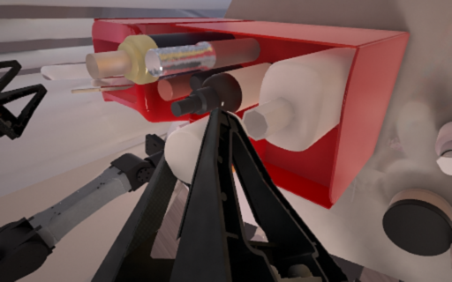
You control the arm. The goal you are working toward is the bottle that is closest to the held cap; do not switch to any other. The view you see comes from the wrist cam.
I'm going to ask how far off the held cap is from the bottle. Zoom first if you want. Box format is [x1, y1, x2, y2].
[120, 30, 290, 200]
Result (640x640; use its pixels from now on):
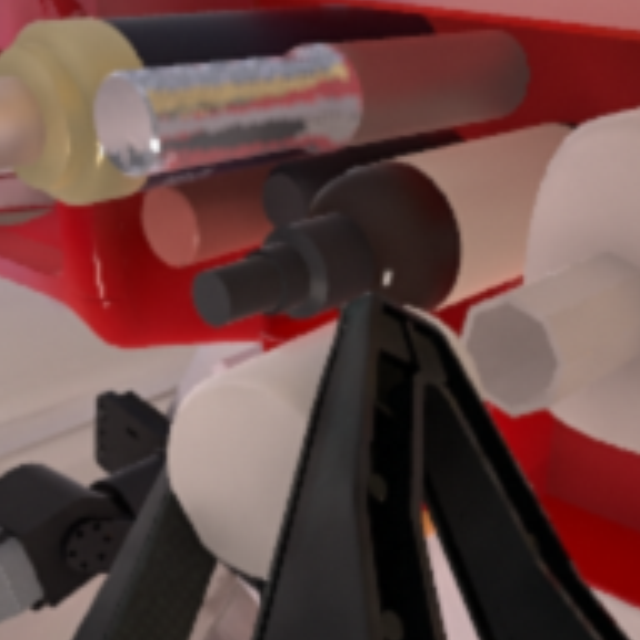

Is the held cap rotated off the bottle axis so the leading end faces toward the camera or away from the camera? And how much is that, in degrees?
away, 13°

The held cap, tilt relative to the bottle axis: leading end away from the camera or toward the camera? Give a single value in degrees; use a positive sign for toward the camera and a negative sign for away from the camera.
-13

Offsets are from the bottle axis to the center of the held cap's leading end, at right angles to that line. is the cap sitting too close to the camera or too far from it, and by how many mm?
too close to the camera, 1.5 mm

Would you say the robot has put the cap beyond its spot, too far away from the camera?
No
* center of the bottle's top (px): (509, 355)
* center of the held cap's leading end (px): (398, 394)
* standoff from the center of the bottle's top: 28.1 mm
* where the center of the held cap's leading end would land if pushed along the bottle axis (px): (510, 339)
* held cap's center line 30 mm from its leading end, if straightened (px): (239, 471)
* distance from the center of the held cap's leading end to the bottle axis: 2.7 mm
